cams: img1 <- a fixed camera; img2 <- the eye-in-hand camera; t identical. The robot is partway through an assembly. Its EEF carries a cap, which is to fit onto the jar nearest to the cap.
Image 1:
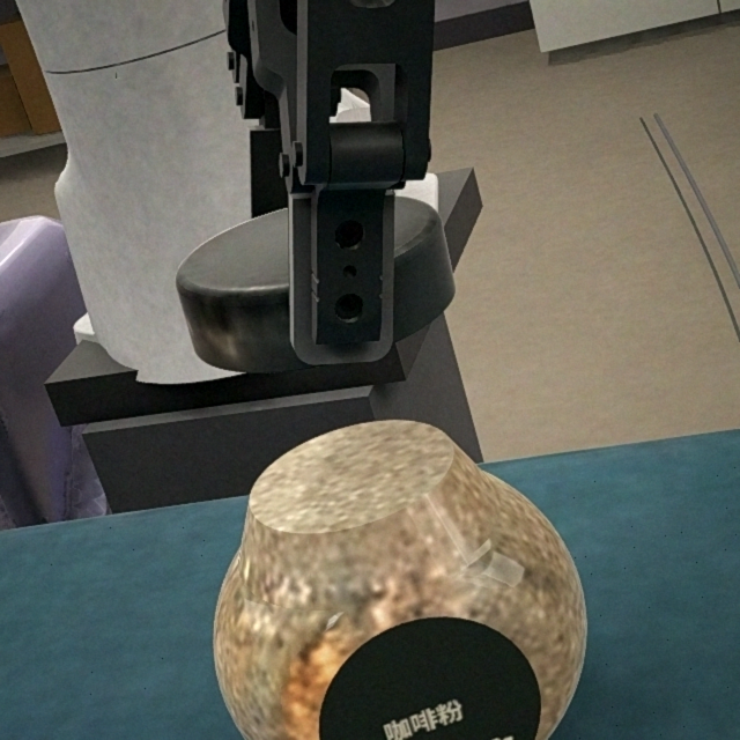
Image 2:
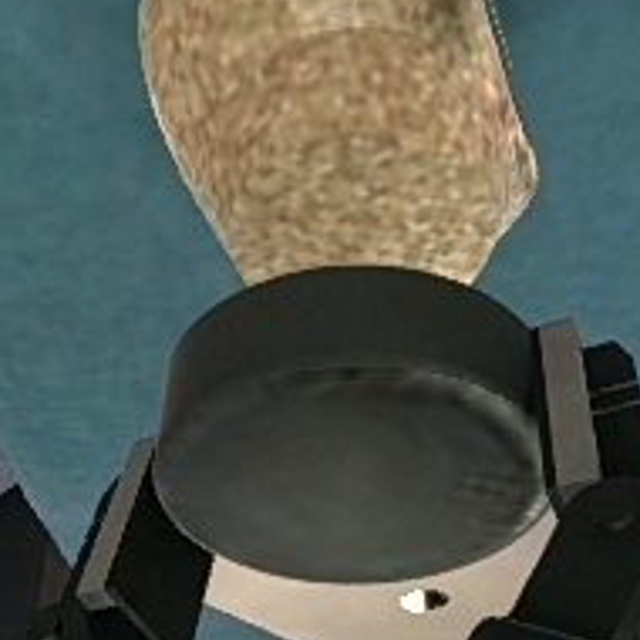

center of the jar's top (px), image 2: (362,241)

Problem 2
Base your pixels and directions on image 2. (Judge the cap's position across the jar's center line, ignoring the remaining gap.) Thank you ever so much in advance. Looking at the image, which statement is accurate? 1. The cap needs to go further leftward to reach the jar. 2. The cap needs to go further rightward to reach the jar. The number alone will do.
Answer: 2

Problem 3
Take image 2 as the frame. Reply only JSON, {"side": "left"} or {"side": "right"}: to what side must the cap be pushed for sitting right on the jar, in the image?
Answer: {"side": "right"}
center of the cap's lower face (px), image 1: (324,314)

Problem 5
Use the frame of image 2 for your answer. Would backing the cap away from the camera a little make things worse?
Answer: No

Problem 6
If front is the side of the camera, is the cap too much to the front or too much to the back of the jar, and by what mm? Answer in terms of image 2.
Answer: Too much to the front, 4.7 mm.
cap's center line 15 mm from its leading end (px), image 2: (358,475)
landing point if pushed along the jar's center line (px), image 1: (370,464)
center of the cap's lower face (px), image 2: (357,402)
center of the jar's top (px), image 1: (350,473)
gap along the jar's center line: 43.3 mm

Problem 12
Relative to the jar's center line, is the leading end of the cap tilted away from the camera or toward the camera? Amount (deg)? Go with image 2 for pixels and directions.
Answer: away, 2°
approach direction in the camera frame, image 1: [0.26, 0.88, 0.41]

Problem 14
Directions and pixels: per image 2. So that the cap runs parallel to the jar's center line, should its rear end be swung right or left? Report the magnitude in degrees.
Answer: right, 2°

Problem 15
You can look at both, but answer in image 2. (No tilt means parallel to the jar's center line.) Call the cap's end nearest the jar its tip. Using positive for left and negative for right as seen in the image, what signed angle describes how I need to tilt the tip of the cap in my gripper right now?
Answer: 2°
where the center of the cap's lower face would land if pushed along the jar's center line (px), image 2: (346,225)
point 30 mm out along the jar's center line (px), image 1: (318,370)
